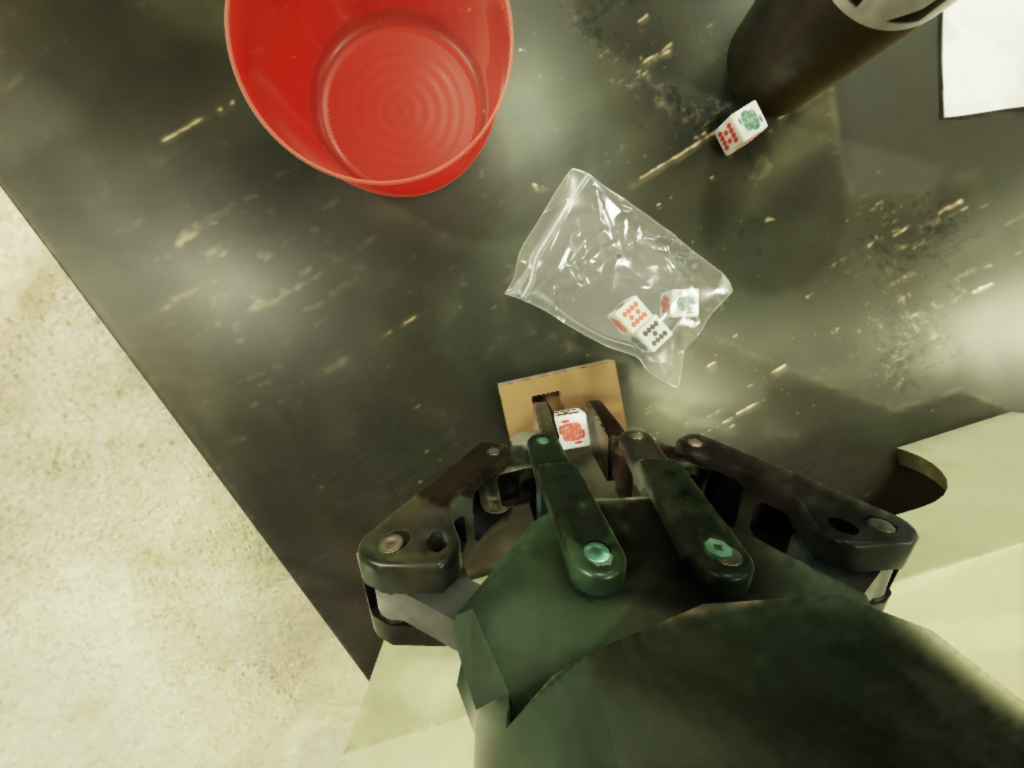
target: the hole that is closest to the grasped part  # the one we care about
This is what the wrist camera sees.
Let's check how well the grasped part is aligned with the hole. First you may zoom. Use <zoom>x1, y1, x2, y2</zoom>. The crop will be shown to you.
<zoom>500, 360, 600, 460</zoom>
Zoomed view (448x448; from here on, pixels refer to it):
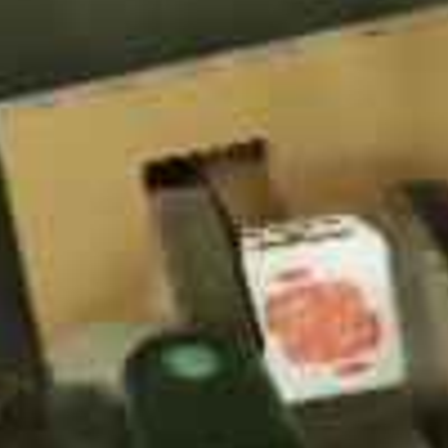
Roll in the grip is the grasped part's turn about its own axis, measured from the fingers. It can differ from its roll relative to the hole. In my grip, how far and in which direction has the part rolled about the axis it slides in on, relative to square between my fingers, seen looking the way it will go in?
8.4° counterclockwise
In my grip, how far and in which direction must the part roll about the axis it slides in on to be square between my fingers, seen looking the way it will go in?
8.4° clockwise
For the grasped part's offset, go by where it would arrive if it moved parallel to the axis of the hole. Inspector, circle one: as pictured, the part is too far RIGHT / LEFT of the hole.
Right
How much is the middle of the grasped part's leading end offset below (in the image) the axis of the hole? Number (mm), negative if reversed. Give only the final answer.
+4
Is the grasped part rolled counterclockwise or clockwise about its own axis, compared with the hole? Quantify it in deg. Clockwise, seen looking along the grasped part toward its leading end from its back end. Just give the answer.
2.5° clockwise
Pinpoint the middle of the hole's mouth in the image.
[220, 215]
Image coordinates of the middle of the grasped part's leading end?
[295, 291]
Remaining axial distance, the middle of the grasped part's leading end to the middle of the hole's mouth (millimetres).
Can't tell exactly when looking along the axis: about 17 to 38 mm. A look from the side would help.
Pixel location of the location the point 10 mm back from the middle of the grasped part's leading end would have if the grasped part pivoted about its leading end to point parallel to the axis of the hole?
[313, 312]
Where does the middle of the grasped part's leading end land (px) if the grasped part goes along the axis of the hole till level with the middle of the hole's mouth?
[255, 245]
